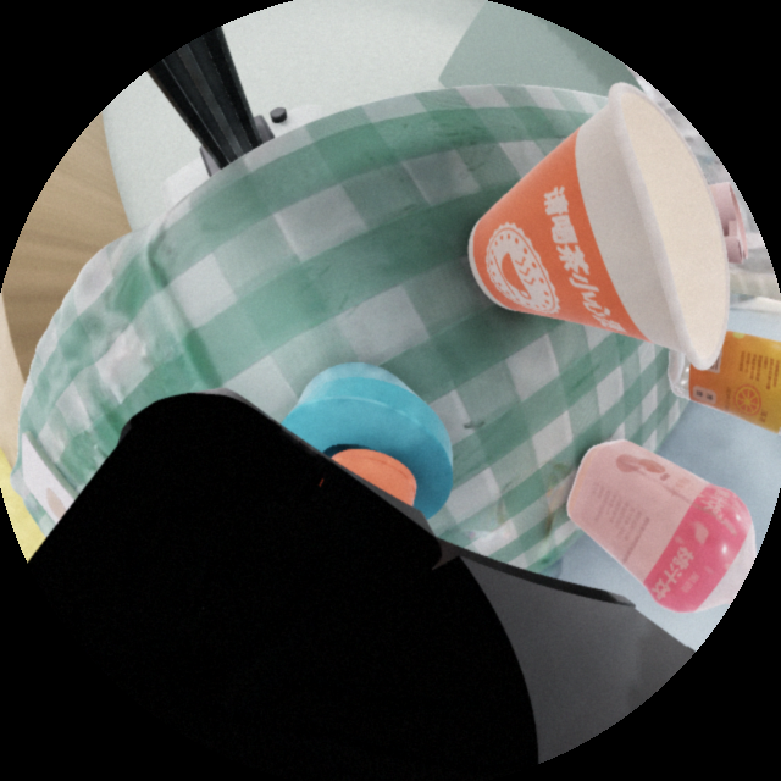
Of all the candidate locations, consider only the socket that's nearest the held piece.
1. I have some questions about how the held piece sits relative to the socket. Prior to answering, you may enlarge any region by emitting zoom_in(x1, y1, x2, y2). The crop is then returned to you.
zoom_in(250, 350, 490, 590)
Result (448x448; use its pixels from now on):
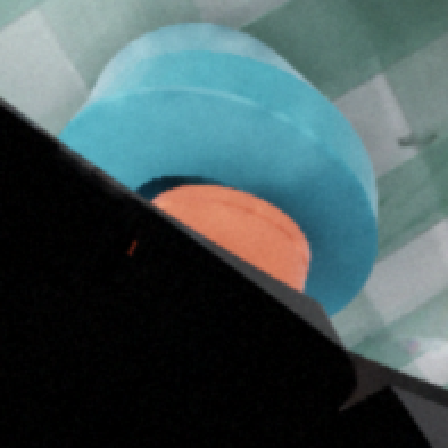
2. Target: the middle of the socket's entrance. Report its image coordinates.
(200, 241)
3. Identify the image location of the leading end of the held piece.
(223, 247)
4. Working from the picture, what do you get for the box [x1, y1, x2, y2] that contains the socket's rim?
[122, 174, 283, 294]
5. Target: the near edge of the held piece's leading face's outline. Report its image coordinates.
(243, 192)
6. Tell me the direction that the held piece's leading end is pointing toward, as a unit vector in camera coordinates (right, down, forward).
[0.18, -0.53, 0.83]
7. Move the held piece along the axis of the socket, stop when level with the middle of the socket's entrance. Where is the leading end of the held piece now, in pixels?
(227, 234)
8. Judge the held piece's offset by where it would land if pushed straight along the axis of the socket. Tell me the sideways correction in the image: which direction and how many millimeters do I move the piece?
Left, 4.7 mm
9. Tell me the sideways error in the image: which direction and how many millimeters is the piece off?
Right, 4.7 mm
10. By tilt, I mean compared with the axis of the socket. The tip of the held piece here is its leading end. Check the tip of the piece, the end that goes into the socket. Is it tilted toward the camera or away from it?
Toward the camera
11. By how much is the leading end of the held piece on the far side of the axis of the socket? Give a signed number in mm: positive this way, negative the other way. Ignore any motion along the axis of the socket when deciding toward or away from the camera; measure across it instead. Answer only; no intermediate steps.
-4.4
